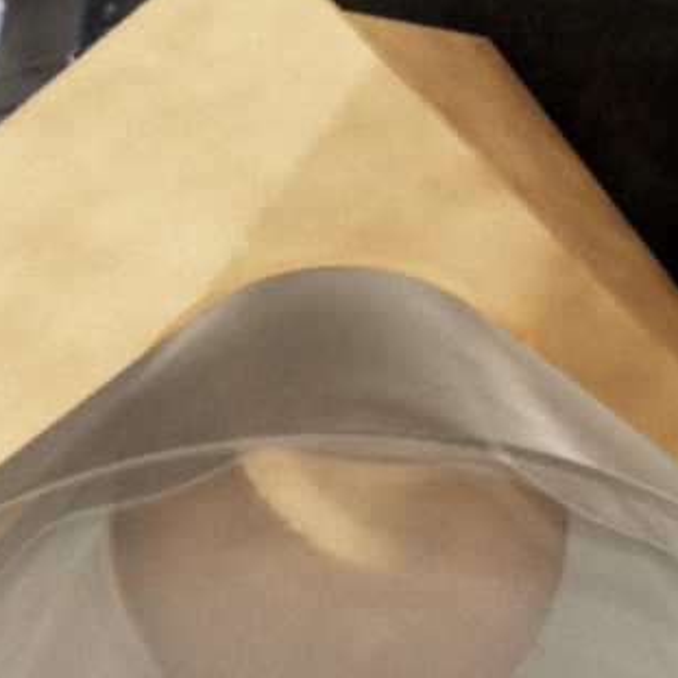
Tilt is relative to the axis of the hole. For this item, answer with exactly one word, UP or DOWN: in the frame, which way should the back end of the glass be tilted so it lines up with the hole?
UP
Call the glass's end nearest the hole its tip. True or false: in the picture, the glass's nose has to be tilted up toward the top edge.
False
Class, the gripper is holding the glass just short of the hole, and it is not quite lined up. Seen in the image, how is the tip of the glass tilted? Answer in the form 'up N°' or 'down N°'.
up 9.3°
